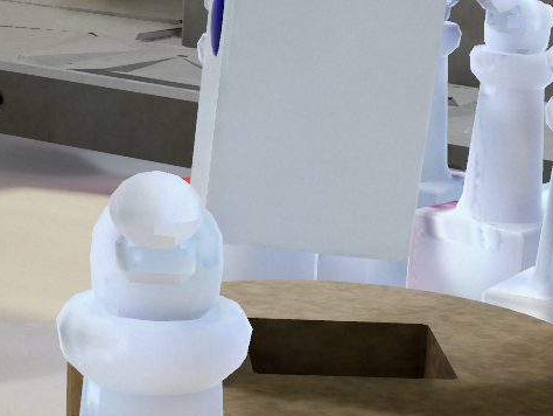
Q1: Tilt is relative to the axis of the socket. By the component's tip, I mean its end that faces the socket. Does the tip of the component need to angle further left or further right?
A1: Further right
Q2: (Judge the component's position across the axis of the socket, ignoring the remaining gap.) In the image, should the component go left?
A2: No
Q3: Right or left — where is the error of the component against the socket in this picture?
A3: Left
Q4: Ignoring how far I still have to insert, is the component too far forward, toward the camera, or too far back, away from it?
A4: It's too far forward.
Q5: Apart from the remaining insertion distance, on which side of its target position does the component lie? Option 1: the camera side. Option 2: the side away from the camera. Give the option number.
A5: 1
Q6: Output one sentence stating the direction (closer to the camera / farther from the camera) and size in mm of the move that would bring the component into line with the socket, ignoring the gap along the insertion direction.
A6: Move it 4 mm farther from the camera.
